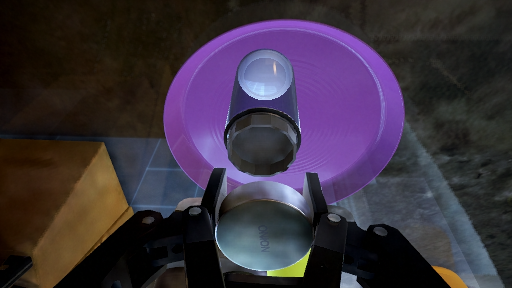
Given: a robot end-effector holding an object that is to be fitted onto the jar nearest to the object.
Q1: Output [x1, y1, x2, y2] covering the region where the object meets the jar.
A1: [180, 60, 390, 270]
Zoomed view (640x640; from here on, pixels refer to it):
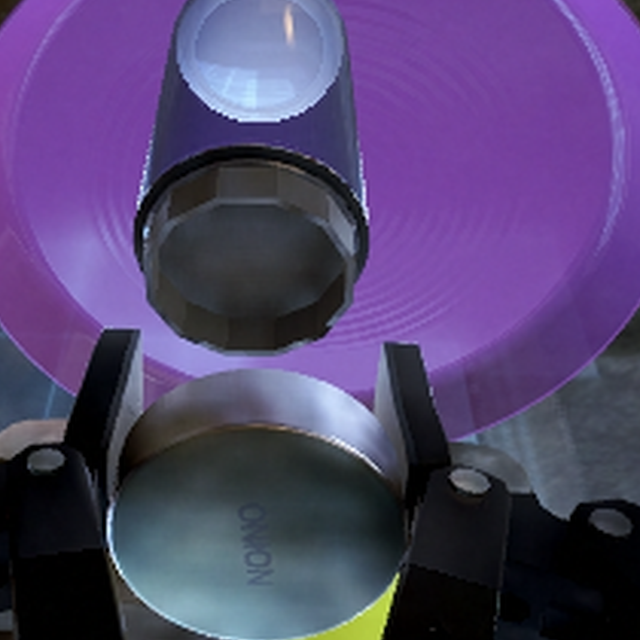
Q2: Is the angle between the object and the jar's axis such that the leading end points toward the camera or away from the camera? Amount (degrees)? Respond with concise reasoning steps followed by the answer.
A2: If it were straight, the object would be seen about 53° from end-on
It's seen about 42° from end-on
Its rear end leans 53 - 42 = 11° toward the camera, so its leading end points away from the camera
Final answer: 11° away
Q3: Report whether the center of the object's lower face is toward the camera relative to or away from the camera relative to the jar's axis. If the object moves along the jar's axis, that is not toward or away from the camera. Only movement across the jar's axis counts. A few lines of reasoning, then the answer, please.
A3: Leading end at (257, 482), jar at (248, 282)
Gap along the axis ≈ 33.7 mm
Pushed straight on, it lands at (262, 330)
Its miss has a component of 47.7 px away from the camera
Scale that way ≈ 4.14 px/mm
Offset = 47.7 / 4.14 = 11.5 mm
Final answer: Away
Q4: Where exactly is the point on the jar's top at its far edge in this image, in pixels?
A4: (246, 357)
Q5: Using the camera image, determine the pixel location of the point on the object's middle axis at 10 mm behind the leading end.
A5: (256, 529)
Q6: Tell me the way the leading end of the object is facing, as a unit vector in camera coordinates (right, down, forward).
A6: [0.04, -0.48, 0.88]
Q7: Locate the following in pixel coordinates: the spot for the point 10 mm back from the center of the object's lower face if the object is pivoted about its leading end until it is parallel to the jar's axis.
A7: (256, 538)
